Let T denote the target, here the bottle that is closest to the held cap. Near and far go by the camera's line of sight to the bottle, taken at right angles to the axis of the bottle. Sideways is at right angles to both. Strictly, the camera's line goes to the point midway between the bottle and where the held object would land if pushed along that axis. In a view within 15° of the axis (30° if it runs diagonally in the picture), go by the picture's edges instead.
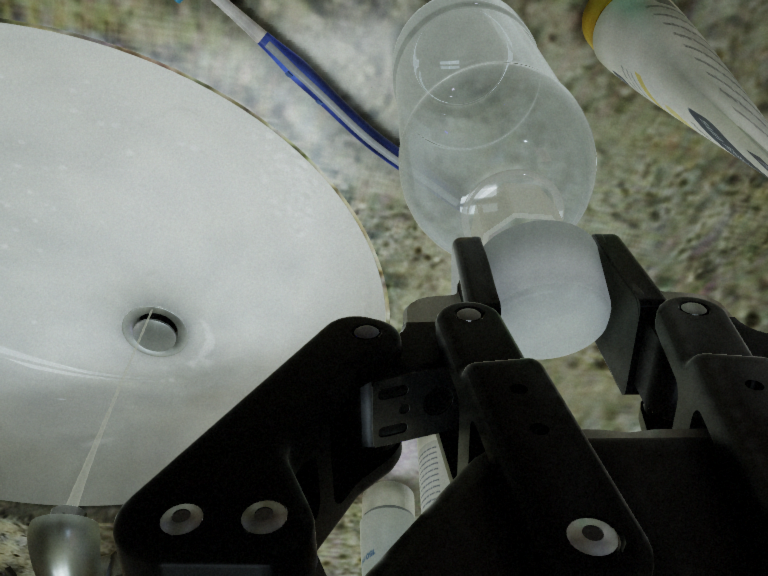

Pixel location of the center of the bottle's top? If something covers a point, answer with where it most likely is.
[523, 252]
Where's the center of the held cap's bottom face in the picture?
[535, 262]
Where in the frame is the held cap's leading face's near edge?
[521, 222]
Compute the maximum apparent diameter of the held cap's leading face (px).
125 px
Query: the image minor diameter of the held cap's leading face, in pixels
79 px
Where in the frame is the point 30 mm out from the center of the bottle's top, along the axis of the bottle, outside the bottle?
[547, 326]
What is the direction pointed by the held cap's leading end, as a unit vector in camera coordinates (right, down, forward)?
[0.00, -0.77, 0.64]
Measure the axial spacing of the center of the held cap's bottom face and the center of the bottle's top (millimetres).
10 mm
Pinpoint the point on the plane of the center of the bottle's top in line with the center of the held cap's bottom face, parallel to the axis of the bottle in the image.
[528, 240]
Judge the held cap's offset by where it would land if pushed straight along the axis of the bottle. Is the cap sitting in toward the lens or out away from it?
in
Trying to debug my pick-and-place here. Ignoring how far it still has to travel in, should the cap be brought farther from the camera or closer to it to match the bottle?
Farther
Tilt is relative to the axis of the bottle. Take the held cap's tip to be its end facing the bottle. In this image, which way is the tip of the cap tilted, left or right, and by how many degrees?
Right, 5 degrees
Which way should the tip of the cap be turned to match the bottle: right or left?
Left
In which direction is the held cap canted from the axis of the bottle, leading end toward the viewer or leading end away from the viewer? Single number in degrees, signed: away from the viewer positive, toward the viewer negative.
-14
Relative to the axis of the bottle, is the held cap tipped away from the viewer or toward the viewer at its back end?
away
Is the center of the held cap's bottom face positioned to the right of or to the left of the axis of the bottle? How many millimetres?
right, 2 mm
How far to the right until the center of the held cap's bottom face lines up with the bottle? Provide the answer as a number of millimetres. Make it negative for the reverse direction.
-2
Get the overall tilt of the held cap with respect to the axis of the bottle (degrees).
15 degrees
